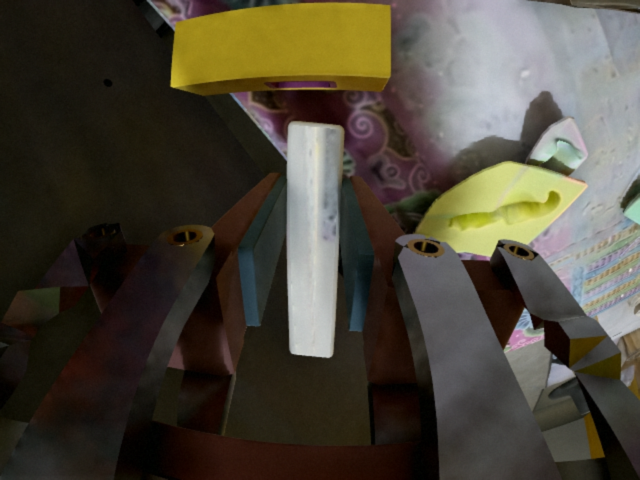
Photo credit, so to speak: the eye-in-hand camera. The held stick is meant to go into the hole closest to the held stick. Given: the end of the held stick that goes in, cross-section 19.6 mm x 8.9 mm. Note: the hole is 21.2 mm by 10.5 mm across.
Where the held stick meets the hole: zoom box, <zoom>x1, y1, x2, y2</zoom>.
<zoom>180, 20, 490, 330</zoom>
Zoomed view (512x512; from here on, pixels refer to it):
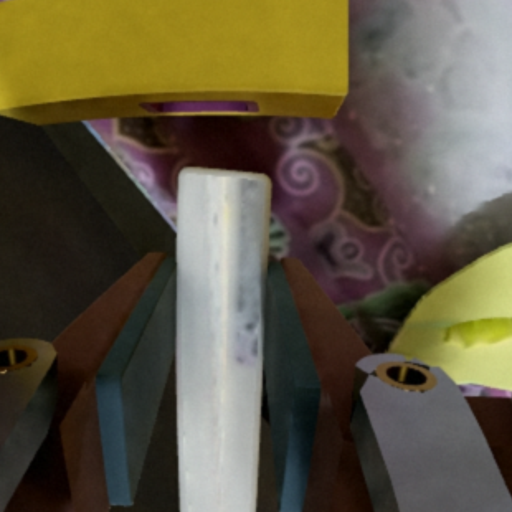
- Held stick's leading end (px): (224, 168)
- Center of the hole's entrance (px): (199, 106)
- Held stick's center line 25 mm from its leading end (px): (220, 282)
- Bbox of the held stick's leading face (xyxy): [178, 165, 268, 171]
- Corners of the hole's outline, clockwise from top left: (147, 103), (245, 101), (249, 111), (159, 112)
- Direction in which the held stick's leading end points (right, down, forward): [0.04, -0.95, -0.30]
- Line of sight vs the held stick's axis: 85°
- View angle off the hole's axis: 78°
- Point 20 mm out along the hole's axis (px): (197, 192)
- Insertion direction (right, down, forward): [0.03, -0.95, -0.31]
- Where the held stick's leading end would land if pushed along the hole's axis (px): (226, 102)
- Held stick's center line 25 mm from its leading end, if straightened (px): (221, 282)
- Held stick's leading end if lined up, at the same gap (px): (198, 169)

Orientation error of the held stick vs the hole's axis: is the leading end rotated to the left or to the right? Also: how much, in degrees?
Right, 1°

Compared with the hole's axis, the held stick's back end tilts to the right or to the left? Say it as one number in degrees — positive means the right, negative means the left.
-1

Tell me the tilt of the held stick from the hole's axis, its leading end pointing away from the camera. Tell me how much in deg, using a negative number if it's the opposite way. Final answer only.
0

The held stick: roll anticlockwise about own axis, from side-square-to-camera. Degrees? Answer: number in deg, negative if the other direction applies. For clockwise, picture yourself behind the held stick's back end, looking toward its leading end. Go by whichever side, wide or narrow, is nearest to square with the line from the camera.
3

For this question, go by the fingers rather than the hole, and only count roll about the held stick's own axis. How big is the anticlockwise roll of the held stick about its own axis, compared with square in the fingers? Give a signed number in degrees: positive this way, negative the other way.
1

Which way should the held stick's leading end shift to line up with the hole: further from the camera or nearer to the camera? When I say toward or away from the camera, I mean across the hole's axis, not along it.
Further

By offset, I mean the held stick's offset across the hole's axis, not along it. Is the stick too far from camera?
No

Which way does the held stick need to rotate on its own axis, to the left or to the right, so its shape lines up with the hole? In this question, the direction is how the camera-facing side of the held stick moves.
Left

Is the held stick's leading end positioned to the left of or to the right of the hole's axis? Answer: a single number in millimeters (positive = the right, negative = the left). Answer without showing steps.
5.7
